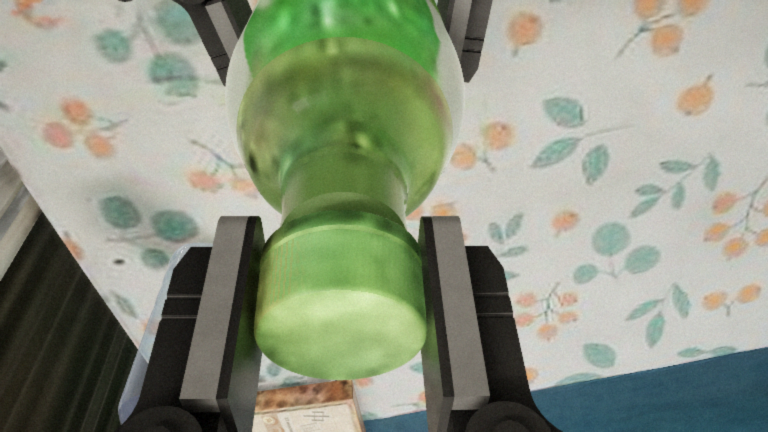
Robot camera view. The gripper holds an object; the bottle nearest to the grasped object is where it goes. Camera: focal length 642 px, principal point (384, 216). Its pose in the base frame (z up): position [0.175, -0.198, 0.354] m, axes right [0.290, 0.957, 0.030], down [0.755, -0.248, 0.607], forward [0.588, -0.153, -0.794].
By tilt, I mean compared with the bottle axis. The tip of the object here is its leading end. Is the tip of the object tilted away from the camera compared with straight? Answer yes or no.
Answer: no
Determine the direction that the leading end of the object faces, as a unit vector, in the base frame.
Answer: [-0.18, 0.05, -0.98]
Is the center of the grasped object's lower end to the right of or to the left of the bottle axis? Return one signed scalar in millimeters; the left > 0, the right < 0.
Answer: +0.1
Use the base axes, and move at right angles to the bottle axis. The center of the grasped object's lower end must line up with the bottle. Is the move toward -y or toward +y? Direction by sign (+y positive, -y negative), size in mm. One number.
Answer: +0.2
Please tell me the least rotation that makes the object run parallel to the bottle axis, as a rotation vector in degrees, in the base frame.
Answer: [-3, -10, 0]
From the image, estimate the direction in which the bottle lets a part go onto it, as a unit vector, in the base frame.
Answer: [0.00, 0.00, -1.00]
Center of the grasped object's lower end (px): (342, 263)
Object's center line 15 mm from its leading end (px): (341, 332)
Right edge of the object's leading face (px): (422, 264)
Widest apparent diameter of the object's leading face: 162 px
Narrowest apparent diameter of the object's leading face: 99 px
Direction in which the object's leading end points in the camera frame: [-0.03, -0.74, 0.67]
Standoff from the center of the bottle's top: 5.1 mm
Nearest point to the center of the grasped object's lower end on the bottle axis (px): (342, 262)
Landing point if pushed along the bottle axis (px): (342, 246)
